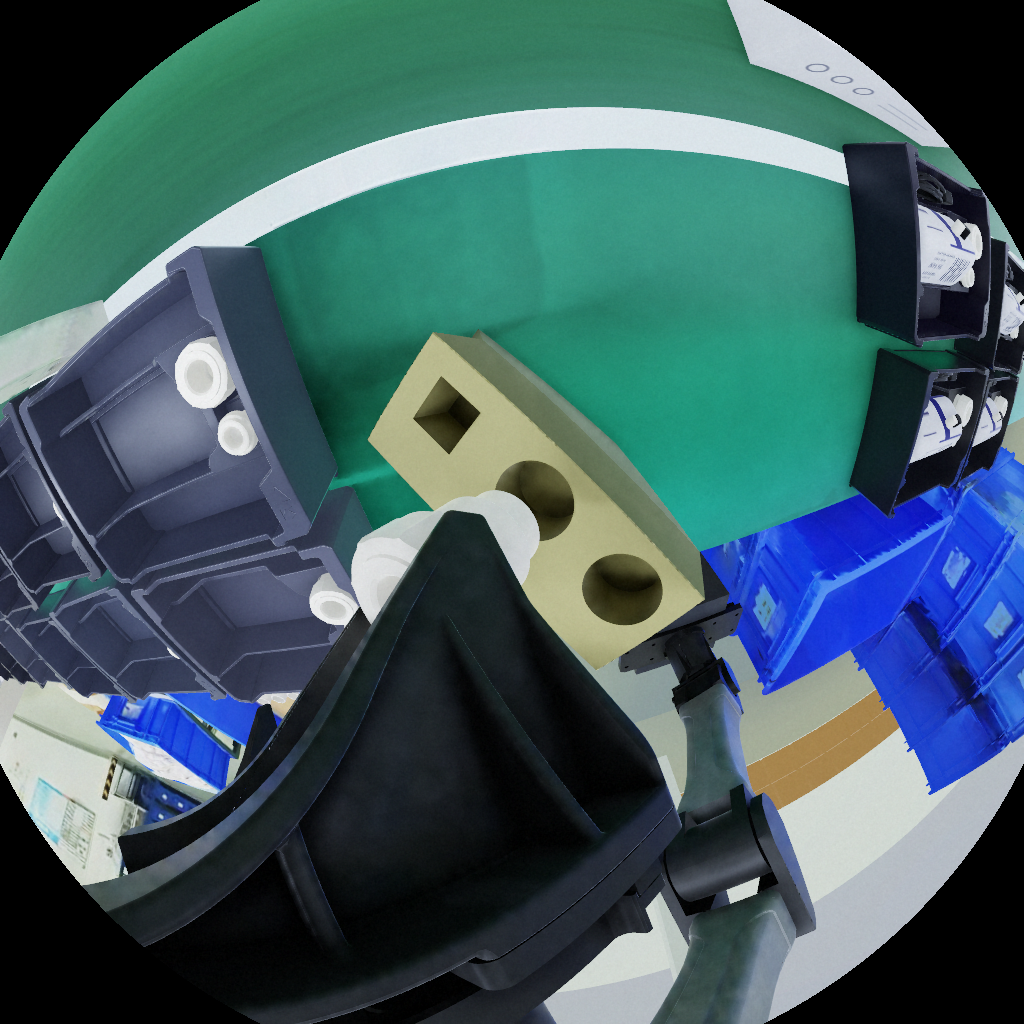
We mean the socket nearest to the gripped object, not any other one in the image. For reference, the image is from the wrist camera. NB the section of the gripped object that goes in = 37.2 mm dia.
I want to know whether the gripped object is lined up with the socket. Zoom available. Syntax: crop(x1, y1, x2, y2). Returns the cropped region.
crop(450, 420, 640, 610)
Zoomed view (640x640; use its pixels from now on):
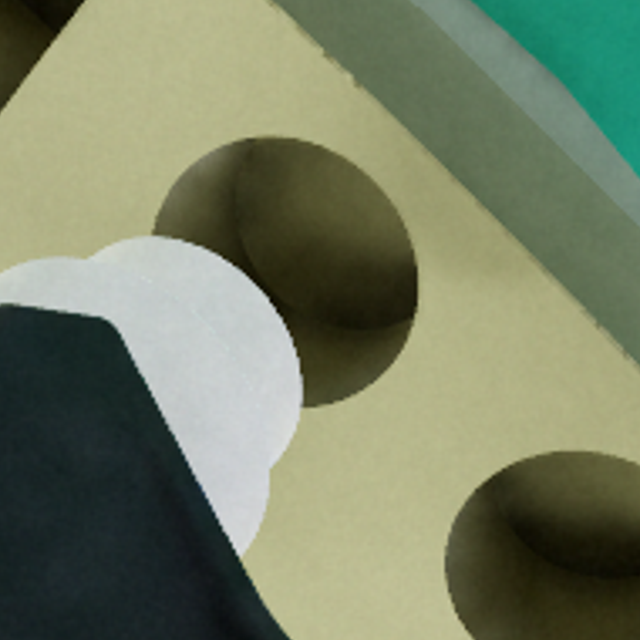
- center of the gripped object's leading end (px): (178, 364)
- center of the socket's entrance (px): (279, 276)
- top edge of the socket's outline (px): (282, 136)
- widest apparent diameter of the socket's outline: 284 px
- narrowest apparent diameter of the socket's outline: 254 px
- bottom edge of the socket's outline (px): (277, 406)
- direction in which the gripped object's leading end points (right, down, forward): [0.45, -0.37, 0.81]
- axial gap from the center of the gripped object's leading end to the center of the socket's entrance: 38.6 mm
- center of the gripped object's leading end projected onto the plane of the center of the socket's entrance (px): (291, 264)

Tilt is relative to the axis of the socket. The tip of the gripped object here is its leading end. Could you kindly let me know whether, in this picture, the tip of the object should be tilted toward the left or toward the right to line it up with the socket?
The tip should be tilted toward the left.

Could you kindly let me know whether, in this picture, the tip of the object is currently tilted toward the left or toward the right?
The tip is tilted toward the right.

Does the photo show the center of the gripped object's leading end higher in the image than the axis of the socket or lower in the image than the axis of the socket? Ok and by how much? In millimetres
higher, 1.8 mm

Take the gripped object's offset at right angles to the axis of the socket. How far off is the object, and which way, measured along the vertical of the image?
1.8 mm toward the top

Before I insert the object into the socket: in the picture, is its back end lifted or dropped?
Dropped

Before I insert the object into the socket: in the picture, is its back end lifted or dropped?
Dropped
